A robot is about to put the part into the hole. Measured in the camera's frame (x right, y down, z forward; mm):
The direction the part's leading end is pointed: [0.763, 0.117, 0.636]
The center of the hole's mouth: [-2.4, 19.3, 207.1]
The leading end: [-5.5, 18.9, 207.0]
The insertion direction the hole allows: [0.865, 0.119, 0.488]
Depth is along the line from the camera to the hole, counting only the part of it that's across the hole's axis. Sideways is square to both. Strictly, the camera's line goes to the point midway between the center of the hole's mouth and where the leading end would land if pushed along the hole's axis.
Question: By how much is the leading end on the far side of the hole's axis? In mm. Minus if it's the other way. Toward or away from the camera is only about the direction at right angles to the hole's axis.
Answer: 1.5
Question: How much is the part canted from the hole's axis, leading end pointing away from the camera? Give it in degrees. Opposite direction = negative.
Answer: 10
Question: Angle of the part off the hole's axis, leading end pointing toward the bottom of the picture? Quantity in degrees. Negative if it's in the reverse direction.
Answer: 0
